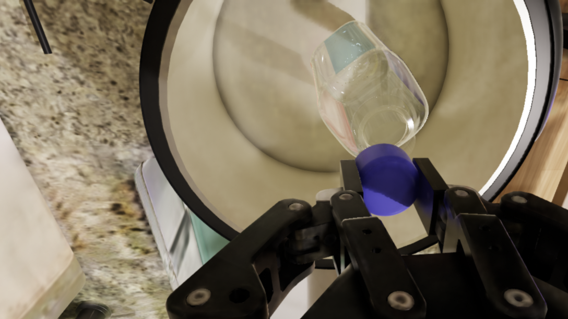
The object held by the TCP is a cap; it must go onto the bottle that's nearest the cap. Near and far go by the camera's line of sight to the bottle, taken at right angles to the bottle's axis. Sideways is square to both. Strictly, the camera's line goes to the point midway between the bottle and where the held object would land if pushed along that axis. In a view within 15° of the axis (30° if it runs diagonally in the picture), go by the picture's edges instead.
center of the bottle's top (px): (391, 143)
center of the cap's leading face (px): (381, 172)
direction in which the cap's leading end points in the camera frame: [-0.04, -0.44, 0.90]
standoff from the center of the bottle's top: 16 mm
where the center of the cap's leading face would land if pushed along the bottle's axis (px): (374, 157)
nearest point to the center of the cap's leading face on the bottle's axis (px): (399, 158)
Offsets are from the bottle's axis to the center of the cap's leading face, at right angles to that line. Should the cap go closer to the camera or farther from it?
Closer
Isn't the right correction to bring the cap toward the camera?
Yes
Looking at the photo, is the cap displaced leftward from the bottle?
Yes
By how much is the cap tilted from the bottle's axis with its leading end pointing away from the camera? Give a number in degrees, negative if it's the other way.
+8
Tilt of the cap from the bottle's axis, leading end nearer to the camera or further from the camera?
further
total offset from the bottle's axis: 12 mm
